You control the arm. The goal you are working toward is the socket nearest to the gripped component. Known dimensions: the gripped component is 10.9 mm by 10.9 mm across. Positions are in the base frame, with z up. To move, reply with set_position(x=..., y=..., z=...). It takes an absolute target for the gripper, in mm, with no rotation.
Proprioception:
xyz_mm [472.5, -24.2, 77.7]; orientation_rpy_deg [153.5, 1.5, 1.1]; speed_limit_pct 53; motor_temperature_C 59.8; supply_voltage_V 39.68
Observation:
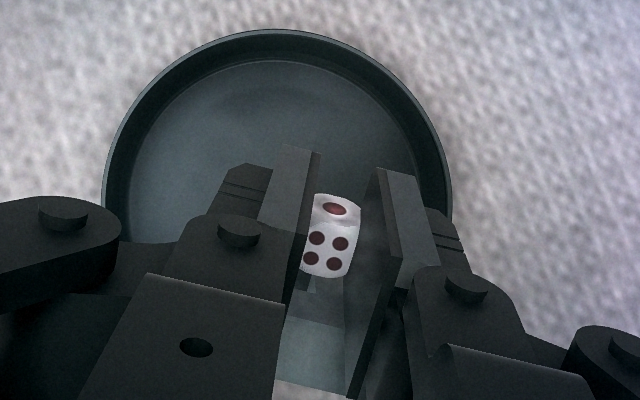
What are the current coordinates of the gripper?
[472.5, -24.2, 77.7]

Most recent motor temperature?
59.8 C

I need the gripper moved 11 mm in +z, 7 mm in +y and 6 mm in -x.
set_position(x=466.5, y=-17.2, z=88.7)
